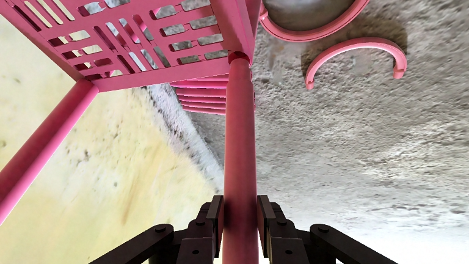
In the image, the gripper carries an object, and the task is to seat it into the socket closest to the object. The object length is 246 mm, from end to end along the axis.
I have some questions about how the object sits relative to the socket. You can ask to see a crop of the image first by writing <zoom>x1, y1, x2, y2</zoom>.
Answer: <zoom>190, 40, 290, 140</zoom>
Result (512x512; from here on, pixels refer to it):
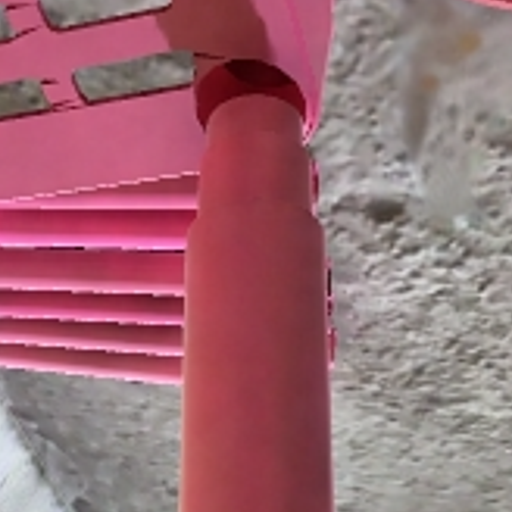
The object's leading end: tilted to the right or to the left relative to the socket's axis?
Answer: left
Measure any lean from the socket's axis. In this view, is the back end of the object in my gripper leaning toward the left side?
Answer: No
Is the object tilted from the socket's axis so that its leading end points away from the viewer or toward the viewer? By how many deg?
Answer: 12° toward
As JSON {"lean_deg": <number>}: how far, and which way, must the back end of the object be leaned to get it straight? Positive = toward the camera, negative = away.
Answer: {"lean_deg": 12}
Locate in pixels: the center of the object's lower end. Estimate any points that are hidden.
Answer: (255, 128)
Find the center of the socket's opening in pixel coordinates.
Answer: (250, 108)
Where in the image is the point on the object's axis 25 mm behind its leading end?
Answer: (255, 242)
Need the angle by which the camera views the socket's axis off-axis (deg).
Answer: 37
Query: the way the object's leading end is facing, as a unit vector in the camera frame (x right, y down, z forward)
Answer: [0.01, -0.93, 0.37]
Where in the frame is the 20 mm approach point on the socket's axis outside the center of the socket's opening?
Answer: (234, 177)
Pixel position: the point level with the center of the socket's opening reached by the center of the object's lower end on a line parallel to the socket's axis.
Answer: (259, 109)
